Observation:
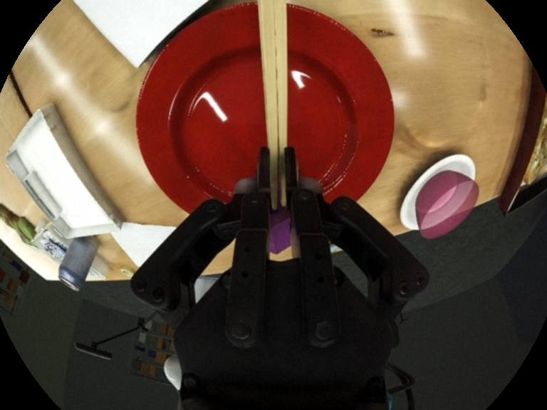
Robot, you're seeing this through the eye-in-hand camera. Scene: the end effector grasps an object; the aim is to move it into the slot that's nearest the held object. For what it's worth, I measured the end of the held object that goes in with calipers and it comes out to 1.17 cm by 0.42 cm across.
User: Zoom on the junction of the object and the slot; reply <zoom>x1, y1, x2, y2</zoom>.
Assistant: <zoom>230, 160, 330, 260</zoom>
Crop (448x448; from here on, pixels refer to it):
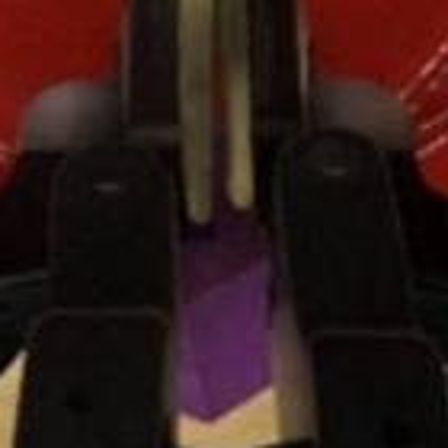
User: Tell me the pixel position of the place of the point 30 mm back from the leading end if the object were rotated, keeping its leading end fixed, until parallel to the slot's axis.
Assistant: (197,68)
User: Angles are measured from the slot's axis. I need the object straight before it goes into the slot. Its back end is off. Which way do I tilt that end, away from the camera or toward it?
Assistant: Away from the camera.
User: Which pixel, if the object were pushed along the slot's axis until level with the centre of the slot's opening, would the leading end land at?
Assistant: (222,222)
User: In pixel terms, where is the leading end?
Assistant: (220,207)
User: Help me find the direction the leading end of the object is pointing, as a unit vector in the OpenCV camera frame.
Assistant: [0.04, 0.70, 0.72]
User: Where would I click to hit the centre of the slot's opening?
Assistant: (178,232)
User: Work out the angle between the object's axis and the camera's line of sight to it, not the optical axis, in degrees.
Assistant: 44°
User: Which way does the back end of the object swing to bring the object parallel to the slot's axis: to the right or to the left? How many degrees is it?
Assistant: Left, 6°
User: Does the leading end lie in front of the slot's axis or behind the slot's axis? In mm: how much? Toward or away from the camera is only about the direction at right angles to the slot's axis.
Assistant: Behind, 0.5 mm
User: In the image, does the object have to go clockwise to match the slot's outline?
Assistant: Yes.
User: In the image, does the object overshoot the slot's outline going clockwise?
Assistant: No.
